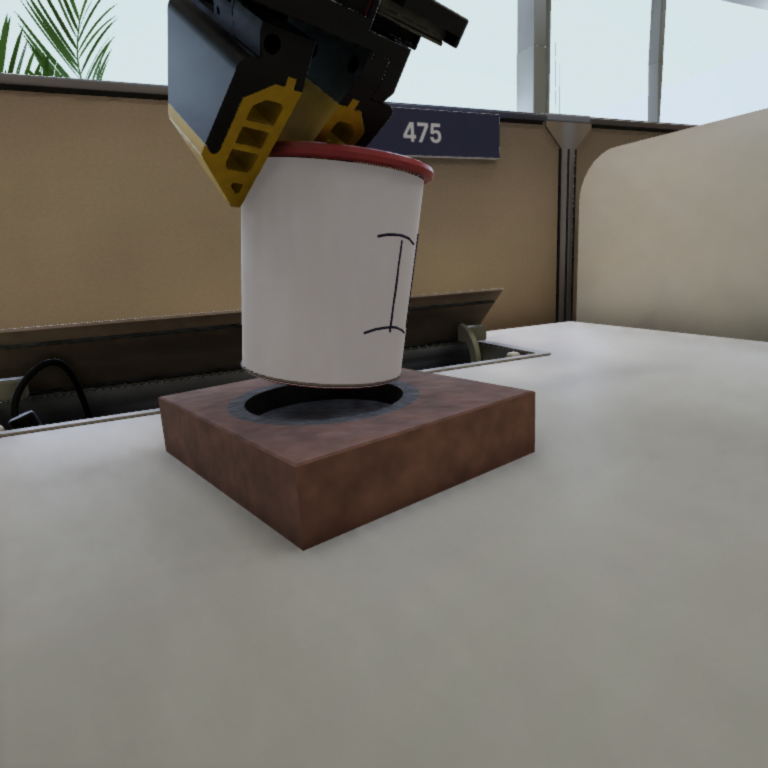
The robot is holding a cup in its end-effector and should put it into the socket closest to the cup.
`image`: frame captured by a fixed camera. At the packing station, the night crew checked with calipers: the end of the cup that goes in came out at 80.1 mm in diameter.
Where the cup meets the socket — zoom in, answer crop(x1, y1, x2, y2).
crop(150, 90, 520, 460)
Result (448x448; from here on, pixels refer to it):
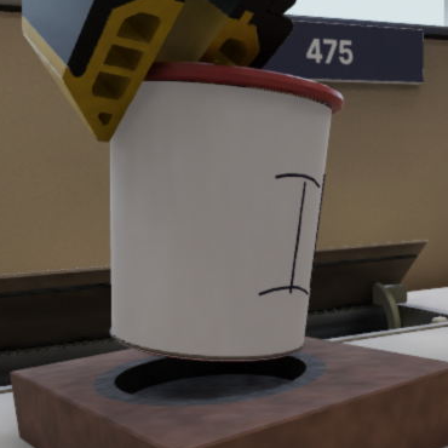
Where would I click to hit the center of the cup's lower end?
(209, 339)
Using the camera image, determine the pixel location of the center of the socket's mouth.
(211, 371)
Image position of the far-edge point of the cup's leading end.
(208, 320)
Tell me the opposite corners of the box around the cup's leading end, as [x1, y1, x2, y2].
[110, 319, 304, 363]
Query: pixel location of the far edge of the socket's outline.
(210, 351)
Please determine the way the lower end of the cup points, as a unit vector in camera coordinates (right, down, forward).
[-0.08, 0.97, 0.24]
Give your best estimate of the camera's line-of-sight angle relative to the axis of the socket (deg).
76.2 degrees
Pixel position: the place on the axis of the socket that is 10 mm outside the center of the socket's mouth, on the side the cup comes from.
(209, 348)
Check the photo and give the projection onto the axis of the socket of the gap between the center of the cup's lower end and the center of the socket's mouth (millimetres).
14.8 mm
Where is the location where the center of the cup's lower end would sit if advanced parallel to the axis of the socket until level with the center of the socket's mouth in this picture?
(211, 373)
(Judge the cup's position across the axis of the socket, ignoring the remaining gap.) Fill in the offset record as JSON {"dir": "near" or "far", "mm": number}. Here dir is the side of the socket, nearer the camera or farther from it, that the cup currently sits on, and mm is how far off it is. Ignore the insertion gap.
{"dir": "near", "mm": 3.4}
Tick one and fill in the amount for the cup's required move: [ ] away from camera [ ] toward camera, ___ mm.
Away from camera, 3.4 mm
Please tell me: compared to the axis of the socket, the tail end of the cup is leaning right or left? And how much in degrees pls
Right, 7.6 degrees
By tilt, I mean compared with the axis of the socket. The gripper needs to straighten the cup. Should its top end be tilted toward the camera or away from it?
away
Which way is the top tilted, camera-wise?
Toward the camera.
